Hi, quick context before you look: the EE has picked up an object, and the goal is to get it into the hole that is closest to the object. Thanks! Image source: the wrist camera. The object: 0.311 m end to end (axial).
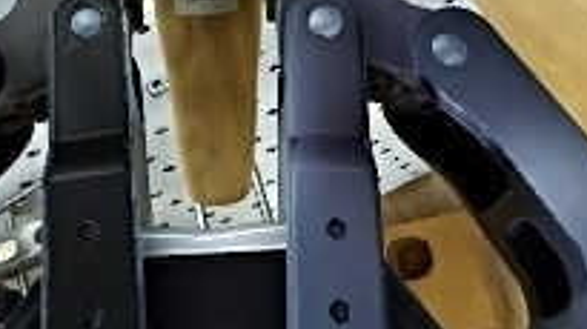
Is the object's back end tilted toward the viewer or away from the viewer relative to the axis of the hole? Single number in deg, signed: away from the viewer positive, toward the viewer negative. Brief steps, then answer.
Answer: Leading end at [219, 179]
50 mm back along its center line: [217, 143]
If it were straight, that would be at [159, 155]
The difference has a component of 42.8 px toward the viewer
At about 2.26 px/mm, that's 42.8 / 2.26 = 18.9 mm
Its back end leans asin(18.9 / 50) = 22° that way, so its leading end points away from the viewer
=> -22
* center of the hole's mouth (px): [408, 258]
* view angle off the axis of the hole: 16 degrees
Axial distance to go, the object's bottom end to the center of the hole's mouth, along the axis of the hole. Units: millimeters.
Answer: Can't tell exactly at this size: about 267 to 334 mm. A closer look would help.
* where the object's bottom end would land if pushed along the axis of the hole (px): [416, 258]
